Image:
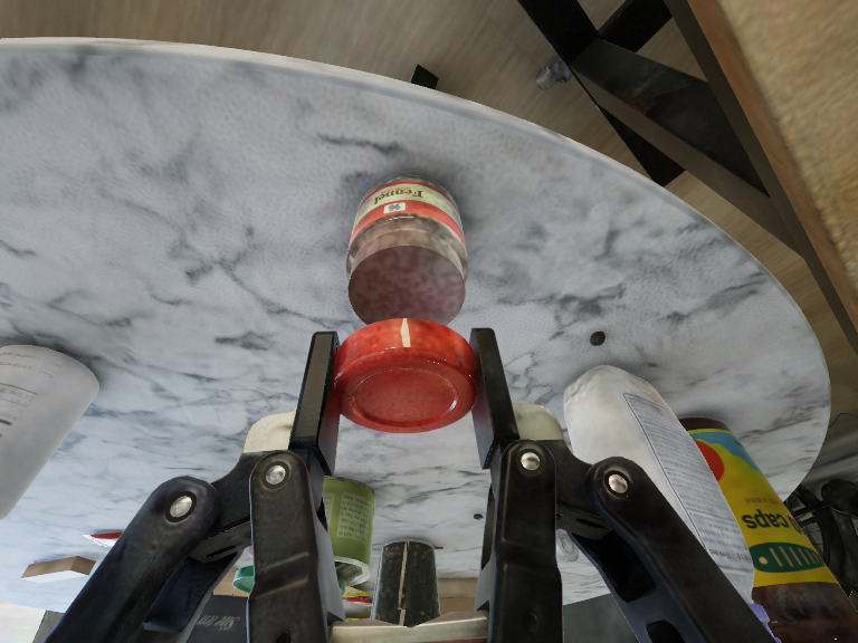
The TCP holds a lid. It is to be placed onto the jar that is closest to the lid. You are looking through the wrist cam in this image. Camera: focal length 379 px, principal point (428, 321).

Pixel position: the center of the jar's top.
(407, 296)

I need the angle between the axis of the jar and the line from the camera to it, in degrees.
39°

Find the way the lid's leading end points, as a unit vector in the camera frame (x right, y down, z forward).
[-0.04, -0.73, 0.69]

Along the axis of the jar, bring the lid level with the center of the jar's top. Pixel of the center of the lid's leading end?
(406, 319)

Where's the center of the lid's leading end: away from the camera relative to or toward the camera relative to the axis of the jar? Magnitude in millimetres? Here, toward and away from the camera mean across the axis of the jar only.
away, 11.0 mm

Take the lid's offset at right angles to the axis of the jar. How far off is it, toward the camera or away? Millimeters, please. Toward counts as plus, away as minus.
-11.0 mm

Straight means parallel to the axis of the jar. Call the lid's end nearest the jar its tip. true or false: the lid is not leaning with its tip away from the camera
true

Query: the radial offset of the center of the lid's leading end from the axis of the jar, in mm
11.0 mm
